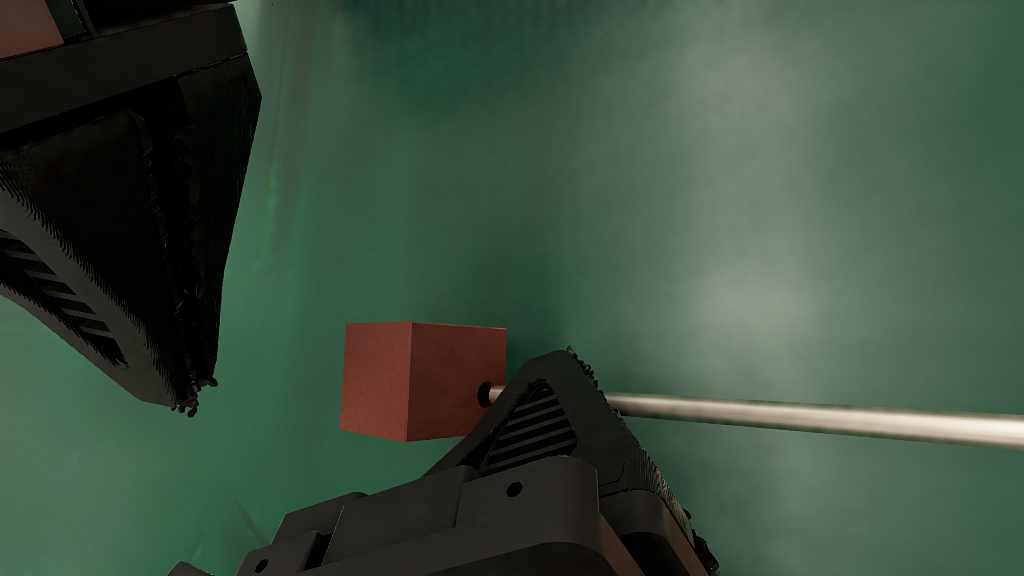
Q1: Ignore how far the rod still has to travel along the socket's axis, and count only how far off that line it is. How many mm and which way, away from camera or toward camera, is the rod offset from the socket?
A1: 1.7 mm toward the camera.

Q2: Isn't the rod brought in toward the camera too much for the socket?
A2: Yes
